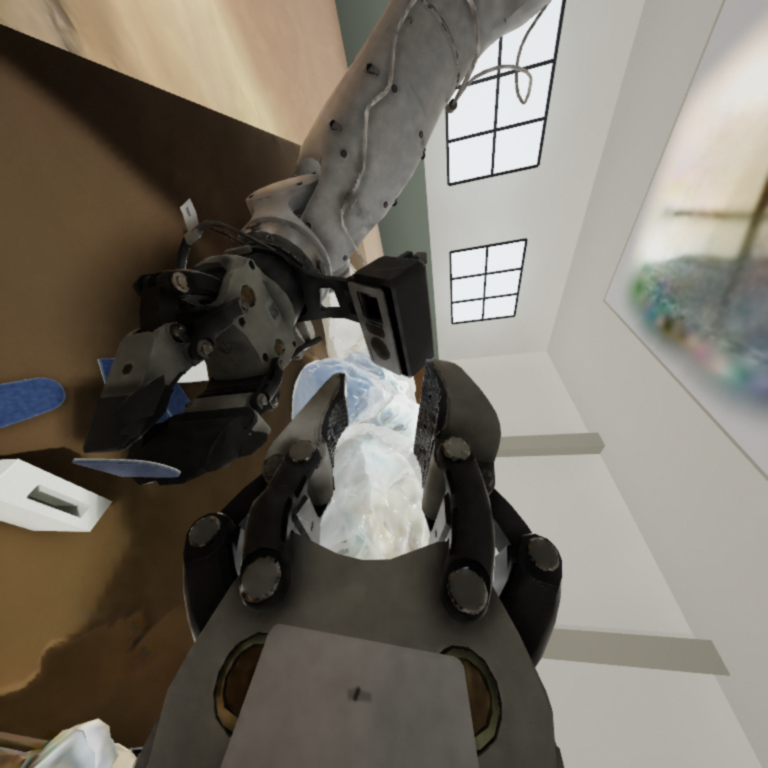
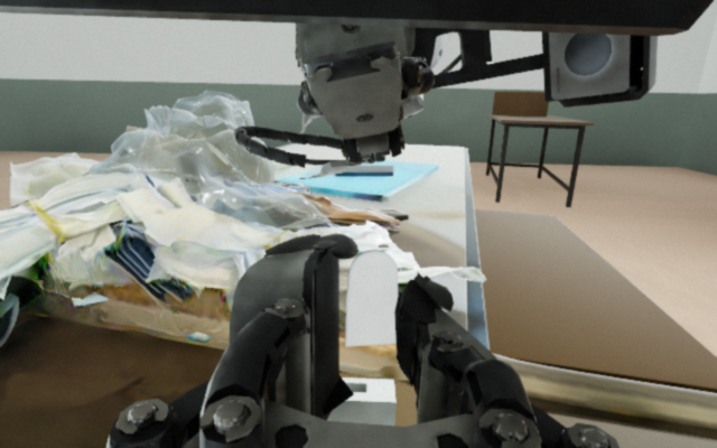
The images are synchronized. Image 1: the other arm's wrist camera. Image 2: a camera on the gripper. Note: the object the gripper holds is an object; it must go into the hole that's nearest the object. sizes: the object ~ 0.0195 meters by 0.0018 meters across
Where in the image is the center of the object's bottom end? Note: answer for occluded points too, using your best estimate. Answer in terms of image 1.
(99, 468)
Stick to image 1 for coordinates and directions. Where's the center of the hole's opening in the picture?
(60, 502)
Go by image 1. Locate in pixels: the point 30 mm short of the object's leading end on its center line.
(157, 469)
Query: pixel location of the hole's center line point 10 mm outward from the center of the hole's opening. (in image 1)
(78, 501)
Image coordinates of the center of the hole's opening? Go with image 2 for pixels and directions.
(339, 387)
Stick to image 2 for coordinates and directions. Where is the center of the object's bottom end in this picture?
(370, 344)
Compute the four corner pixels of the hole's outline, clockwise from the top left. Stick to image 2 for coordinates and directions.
(312, 381), (367, 383), (366, 392), (310, 390)
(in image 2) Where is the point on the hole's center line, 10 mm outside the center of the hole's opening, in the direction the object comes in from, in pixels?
(339, 366)
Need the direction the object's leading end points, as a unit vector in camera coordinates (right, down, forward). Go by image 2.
[-0.03, 0.97, 0.25]
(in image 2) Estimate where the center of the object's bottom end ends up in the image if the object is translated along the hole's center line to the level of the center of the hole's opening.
(368, 403)
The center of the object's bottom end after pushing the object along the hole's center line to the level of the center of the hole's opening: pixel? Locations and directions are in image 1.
(49, 469)
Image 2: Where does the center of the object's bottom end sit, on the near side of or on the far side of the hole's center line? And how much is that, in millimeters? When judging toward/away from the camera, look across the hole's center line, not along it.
near side, 9 mm
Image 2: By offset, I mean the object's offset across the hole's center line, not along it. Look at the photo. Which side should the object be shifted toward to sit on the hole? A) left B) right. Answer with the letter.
A
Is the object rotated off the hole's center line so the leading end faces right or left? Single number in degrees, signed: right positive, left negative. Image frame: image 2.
0
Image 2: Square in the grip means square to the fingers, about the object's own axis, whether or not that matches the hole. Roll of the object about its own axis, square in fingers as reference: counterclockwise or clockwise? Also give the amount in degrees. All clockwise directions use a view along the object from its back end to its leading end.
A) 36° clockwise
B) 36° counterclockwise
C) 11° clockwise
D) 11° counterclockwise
D
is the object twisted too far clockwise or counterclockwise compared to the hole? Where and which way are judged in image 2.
counterclockwise
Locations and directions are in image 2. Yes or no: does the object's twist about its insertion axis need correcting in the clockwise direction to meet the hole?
Yes
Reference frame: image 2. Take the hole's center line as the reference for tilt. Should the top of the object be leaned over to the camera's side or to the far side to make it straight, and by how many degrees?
To the camera's side, 3 degrees.
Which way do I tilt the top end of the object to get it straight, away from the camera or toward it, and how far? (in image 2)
Toward the camera, 3 degrees
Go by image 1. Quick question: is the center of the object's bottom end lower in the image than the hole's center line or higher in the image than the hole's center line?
higher
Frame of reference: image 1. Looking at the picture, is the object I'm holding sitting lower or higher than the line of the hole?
higher
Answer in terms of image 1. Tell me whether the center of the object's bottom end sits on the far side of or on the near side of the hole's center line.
near side
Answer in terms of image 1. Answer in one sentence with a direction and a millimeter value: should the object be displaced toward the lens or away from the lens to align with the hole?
It should be displaced 7 mm away from the lens.
